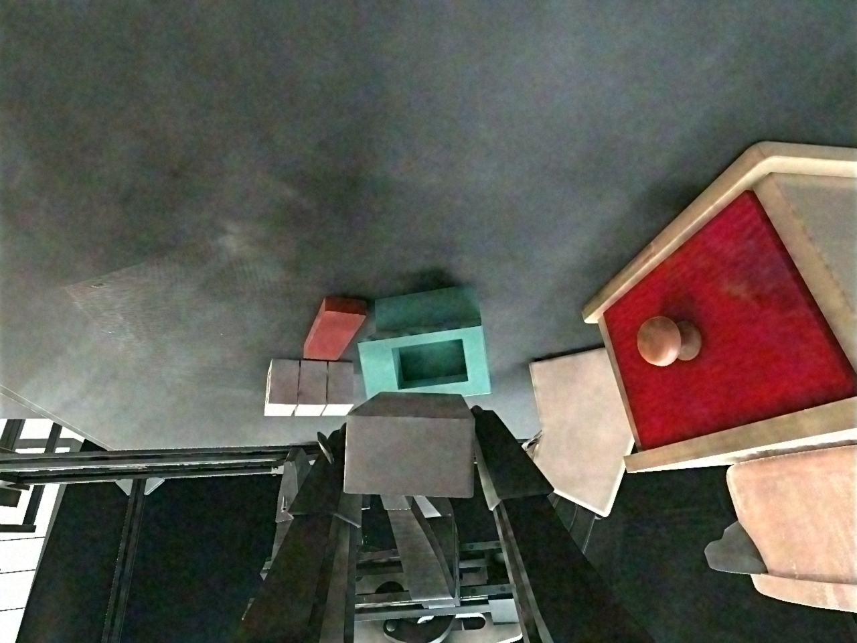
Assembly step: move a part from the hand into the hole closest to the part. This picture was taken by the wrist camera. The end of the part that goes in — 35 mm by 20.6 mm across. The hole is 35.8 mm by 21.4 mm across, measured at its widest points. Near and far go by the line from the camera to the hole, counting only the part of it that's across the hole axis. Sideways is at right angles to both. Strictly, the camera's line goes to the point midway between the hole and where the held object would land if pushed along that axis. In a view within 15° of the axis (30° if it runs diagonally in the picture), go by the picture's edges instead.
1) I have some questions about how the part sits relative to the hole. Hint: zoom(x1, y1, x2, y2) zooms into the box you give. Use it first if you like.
zoom(250, 250, 610, 610)
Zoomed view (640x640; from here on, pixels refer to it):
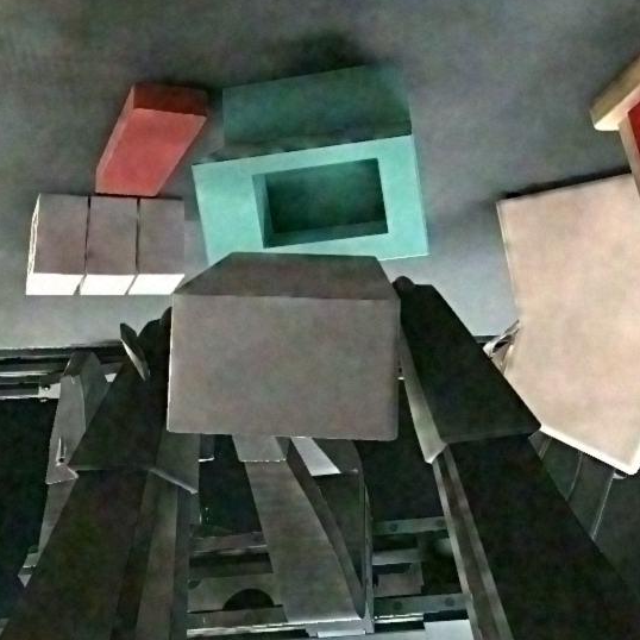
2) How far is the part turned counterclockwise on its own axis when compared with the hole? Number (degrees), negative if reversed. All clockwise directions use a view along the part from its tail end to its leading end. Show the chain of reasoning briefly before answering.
Across its leading end, its midline runs from (231, 294) to (374, 298)
Matched to the hole, that would run from (231, 306) to (374, 286)
So it's rolled about 10° clockwise
Answer: -10
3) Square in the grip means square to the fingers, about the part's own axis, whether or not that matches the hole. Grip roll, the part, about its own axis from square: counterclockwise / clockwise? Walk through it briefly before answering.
Across its leading end, its midline runs from (231, 294) to (374, 298)
Square in the fingers, that would run from (231, 306) to (374, 286)
So it's rolled about 10° clockwise
Answer: clockwise
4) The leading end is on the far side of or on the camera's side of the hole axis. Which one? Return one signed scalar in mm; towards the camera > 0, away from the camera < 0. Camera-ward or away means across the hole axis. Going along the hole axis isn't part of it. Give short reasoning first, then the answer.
Leading end at (302, 296), hole at (319, 203)
Gap along the axis ≈ 29.1 mm
Pushed straight in, it lands at (316, 261)
Its miss has a component of 53.7 px away from the camera
Scale that way ≈ 3.45 px/mm
Offset = 53.7 / 3.45 = 15.6 mm
Answer: -15.6
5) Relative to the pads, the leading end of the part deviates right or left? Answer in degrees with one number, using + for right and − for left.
0
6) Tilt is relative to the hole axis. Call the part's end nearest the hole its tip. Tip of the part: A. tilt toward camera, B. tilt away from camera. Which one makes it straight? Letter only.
A
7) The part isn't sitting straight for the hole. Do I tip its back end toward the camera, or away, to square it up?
Away
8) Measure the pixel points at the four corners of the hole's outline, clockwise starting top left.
(251, 174), (377, 157), (388, 233), (263, 248)
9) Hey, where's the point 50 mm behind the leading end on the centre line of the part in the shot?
(290, 340)
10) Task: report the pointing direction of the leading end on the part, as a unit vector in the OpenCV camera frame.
[0.02, 0.08, 1.00]
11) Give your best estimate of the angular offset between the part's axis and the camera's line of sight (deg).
9 degrees
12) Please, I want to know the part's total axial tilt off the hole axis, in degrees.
12 degrees
